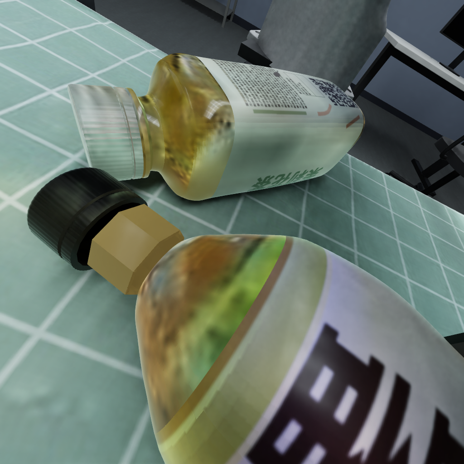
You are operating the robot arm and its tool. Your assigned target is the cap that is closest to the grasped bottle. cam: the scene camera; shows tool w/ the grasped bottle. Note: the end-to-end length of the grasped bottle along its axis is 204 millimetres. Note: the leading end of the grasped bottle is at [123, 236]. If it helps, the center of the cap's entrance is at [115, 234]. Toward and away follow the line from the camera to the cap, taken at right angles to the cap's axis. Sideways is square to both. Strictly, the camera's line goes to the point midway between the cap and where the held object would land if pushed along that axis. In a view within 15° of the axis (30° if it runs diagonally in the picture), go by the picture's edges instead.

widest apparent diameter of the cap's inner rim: 85 px
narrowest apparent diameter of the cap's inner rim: 36 px
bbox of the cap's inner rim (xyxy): [77, 202, 144, 265]
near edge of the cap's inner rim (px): [97, 221]
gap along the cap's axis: 4.8 mm
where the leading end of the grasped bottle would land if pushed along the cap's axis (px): [112, 227]
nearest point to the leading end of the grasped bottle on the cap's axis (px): [125, 242]
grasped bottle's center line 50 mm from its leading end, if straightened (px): [247, 333]
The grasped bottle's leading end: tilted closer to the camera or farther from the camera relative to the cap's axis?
farther
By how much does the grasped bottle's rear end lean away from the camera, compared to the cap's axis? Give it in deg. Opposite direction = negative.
-3
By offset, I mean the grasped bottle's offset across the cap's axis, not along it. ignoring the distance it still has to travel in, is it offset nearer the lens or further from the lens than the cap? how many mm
nearer the lens, 4.5 mm
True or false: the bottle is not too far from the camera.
True
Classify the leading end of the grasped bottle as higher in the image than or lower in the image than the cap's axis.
higher
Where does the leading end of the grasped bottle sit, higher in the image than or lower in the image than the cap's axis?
higher
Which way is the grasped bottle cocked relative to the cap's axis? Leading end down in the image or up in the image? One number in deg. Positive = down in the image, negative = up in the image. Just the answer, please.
0
